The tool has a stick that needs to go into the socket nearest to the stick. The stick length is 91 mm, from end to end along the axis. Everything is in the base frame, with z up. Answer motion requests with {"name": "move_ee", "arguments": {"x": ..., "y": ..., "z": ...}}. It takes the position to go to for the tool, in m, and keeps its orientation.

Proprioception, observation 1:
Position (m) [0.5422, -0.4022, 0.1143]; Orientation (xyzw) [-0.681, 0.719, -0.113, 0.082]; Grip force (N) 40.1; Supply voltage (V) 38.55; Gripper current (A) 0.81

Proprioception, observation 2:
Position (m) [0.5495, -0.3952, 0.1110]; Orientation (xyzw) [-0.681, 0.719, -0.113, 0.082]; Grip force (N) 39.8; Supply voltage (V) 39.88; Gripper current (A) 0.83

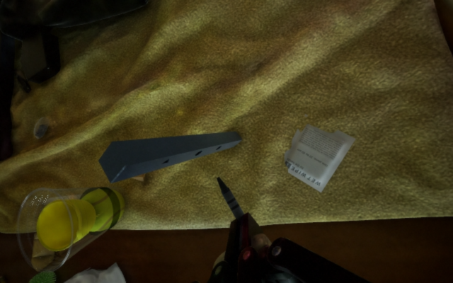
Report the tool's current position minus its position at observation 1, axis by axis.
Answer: [0.0073, 0.0070, -0.0033]
